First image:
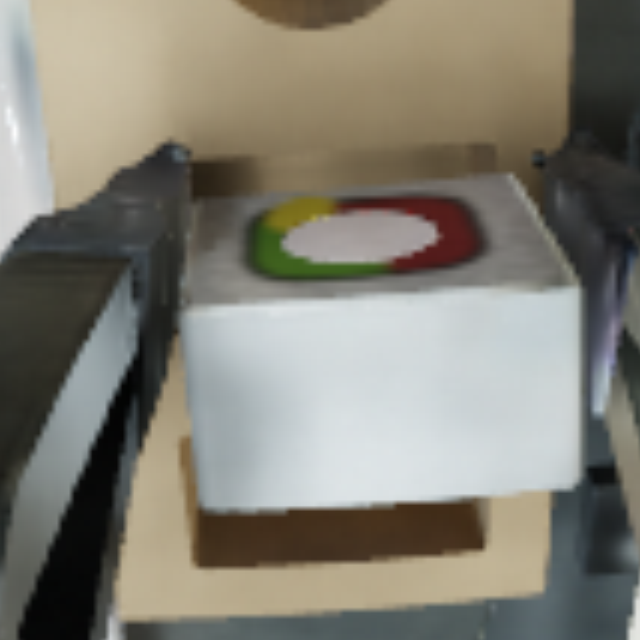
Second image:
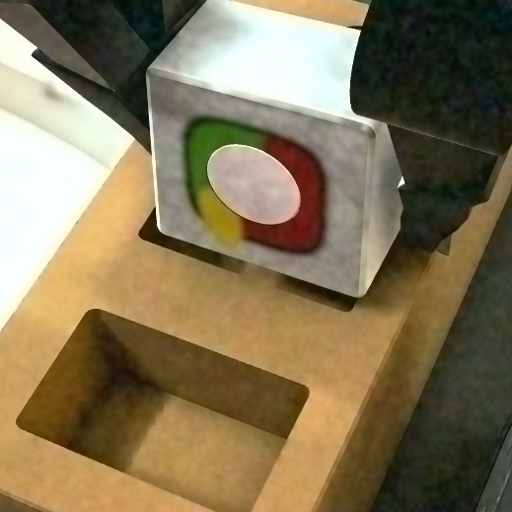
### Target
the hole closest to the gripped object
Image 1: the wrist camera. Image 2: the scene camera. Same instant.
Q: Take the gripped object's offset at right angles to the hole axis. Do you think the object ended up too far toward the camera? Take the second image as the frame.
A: Yes
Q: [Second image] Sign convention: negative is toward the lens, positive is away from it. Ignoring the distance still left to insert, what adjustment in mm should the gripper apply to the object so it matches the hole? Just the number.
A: 4
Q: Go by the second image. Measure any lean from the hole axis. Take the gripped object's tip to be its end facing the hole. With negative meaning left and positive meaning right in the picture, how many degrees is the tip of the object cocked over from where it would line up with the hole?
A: -4°
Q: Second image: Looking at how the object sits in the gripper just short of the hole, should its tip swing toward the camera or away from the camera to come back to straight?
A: Its tip should swing 8° away from the camera.
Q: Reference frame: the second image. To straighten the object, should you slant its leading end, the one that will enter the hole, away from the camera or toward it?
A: away
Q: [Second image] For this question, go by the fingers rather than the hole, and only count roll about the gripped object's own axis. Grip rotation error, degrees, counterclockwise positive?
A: +4°
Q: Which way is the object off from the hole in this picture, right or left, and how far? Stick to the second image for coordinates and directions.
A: Right, 2 mm
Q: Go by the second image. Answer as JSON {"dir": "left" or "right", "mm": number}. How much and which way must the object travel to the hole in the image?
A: {"dir": "left", "mm": 2}
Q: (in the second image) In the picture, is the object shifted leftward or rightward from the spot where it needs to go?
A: It's shifted rightward.
